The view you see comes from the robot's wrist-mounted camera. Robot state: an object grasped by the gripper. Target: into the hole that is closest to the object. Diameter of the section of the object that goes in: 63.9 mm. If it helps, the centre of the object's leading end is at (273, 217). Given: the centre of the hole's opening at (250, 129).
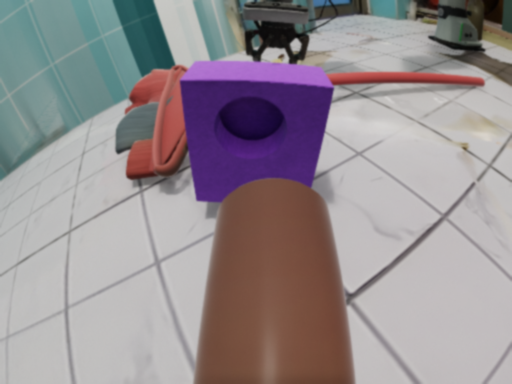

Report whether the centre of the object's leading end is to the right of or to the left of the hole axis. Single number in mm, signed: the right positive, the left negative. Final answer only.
17
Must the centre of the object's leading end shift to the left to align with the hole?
Yes
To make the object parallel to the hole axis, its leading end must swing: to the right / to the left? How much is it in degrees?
0°
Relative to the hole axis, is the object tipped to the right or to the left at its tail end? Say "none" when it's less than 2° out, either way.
none
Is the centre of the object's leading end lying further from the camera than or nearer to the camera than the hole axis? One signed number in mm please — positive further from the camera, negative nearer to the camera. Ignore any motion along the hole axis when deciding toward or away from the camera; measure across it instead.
-5
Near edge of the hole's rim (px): (250, 96)
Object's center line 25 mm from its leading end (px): (273, 254)
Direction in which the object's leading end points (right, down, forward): [0.03, -0.69, 0.72]
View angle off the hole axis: 31°
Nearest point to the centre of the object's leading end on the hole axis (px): (243, 222)
